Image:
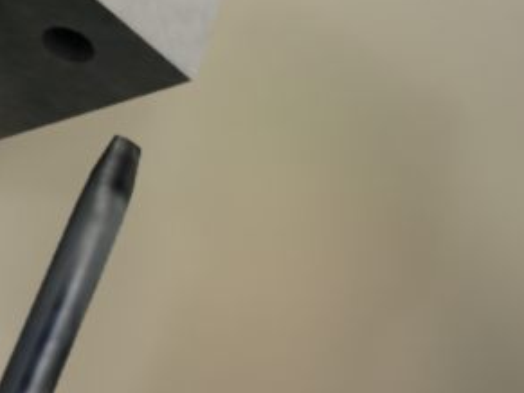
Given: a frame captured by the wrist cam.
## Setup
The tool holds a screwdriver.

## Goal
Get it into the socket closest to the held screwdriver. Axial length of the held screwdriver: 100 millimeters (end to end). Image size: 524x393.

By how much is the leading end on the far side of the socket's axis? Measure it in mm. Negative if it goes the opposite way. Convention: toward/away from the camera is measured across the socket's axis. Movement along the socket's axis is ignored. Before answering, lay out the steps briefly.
Leading end at (128, 143), socket at (68, 45)
Gap along the axis ≈ 11.2 mm
Pushed straight in, it lands at (157, 56)
Its miss has a component of 19.9 px to the near side
Scale that way ≈ 4.97 px/mm
Offset = 19.9 / 4.97 = 4.0 mm
Answer: -4.0
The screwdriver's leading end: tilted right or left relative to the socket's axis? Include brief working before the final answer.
Leading end at (128, 143)
20 mm back along its center line: (56, 312)
If it were straight, that would be at (69, 317)
The difference has a component of 13.9 px left
At about 10.36 px/mm, that's 13.9 / 10.36 = 1.3 mm
Its rear end leans asin(1.3 / 20) = 4° that way, so its leading end points right
Answer: Right
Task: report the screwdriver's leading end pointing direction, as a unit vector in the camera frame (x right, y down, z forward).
[0.38, -0.85, 0.38]
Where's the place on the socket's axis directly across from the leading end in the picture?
(36, 128)
